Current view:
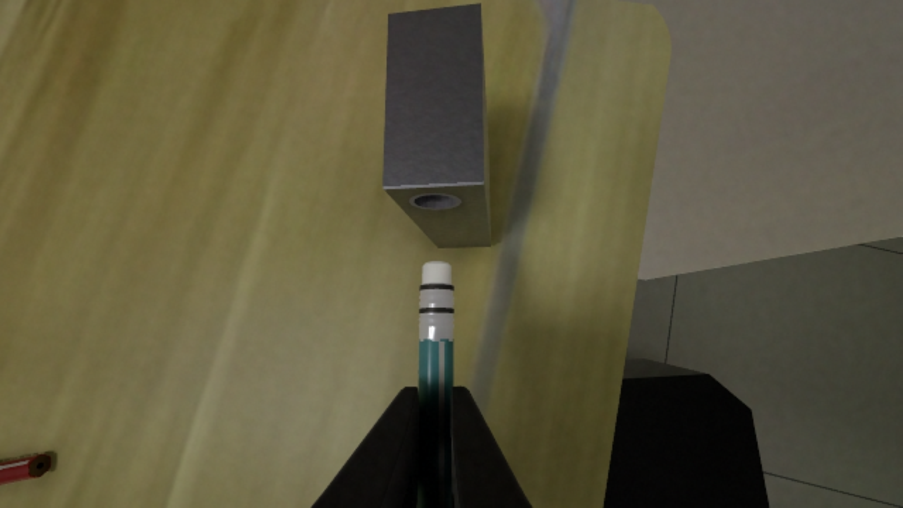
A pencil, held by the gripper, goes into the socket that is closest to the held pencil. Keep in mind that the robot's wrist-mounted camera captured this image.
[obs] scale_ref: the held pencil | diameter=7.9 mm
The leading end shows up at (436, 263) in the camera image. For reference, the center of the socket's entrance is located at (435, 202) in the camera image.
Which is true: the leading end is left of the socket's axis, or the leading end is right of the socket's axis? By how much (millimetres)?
0.5 mm right
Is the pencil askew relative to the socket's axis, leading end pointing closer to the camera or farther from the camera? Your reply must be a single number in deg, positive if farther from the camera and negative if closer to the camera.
4
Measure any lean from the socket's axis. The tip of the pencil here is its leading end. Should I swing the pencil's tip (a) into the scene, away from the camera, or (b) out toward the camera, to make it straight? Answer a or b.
b
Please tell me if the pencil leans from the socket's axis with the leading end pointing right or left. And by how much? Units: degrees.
0 deg
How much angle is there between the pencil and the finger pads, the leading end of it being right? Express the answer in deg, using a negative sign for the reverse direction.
0
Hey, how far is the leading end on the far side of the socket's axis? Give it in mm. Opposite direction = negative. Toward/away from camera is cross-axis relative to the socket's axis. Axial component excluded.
0.1
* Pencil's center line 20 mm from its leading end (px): (436, 353)
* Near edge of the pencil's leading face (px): (437, 260)
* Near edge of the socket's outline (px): (435, 194)
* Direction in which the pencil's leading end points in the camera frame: [0.00, -0.97, 0.23]
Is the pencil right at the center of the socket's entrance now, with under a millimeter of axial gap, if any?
No
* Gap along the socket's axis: 14.9 mm
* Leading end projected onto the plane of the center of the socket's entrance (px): (437, 202)
